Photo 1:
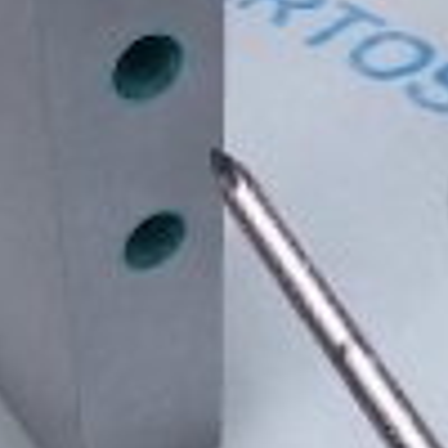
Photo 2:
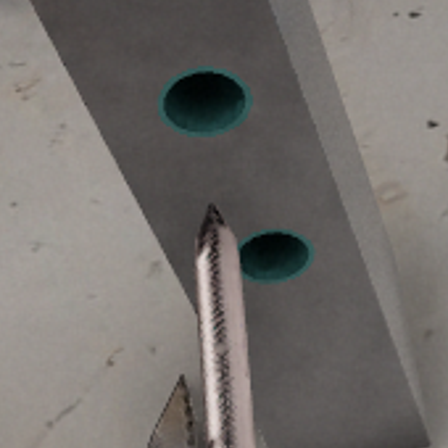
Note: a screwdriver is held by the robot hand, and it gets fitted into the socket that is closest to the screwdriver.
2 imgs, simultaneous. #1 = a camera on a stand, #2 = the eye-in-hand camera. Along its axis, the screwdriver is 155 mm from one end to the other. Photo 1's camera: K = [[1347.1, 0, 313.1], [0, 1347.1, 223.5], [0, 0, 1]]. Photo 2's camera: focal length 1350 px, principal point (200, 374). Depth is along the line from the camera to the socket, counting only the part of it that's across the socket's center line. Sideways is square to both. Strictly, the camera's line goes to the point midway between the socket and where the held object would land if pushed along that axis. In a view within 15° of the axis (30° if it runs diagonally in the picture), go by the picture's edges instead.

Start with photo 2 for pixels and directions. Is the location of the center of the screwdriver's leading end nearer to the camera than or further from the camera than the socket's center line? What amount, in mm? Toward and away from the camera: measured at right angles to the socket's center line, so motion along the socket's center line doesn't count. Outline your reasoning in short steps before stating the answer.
Photo 2: leading end at (212, 206), socket at (204, 103)
Photo 1: leading end at (213, 150), socket at (148, 68)
Let g be the gap along the axis, d the offset away from photo 2's camera, and s the offset to the right in photo 2
s ≈ 0.0 mm
In photo 2 it looks 10.3 mm out along the axis: 0.64 g + 0.77 d = 10.3
In photo 1 it looks 1.6 mm across the axis (down is positive): 0.78 d - 0.63 s = 1.6
Solving: g = 13.6 mm, d = 2.1 mm
So: 2.1 mm further

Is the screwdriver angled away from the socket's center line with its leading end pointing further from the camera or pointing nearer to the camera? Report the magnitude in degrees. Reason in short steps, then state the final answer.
If it were straight, the screwdriver would be seen about 44° from end-on
It's seen about 57° from end-on
Its rear end leans 57 - 44 = 13° further from the camera, so its leading end points nearer to the camera
So: 13° nearer
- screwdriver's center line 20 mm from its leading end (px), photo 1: (314, 297)
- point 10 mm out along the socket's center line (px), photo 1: (199, 115)
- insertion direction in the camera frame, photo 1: [-0.60, -0.56, 0.58]
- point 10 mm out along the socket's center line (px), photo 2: (209, 166)
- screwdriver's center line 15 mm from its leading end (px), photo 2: (221, 336)
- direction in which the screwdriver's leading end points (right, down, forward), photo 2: [-0.05, -0.90, 0.43]
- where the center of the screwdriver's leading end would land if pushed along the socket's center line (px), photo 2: (205, 118)
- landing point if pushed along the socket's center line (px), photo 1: (144, 85)

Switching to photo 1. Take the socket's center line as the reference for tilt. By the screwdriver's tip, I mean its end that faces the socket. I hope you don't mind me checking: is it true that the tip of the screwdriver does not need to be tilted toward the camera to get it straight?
Yes
